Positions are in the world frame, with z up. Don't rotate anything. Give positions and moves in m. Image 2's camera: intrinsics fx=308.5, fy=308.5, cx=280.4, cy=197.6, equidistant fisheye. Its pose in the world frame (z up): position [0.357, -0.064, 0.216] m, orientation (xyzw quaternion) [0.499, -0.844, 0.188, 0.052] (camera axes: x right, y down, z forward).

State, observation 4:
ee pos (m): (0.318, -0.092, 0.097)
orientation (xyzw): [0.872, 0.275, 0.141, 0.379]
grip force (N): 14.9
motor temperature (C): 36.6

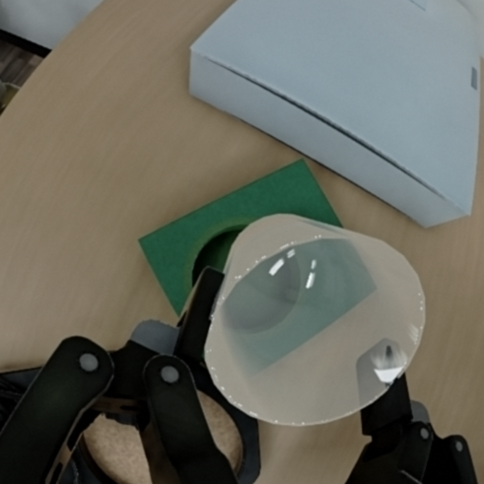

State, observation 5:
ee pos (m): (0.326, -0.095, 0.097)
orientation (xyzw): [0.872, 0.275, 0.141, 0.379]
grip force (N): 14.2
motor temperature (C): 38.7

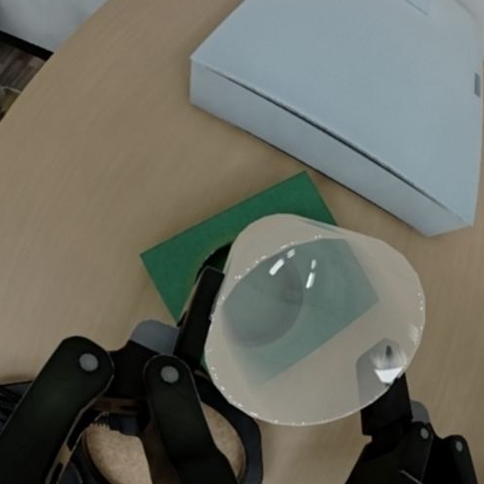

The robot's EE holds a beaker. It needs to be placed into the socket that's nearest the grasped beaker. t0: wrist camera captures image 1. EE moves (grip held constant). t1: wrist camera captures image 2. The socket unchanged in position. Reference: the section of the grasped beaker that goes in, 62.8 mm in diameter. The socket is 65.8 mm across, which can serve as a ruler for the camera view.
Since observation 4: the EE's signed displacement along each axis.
(0.008, -0.003, 0.000)
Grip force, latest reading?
14.2 N
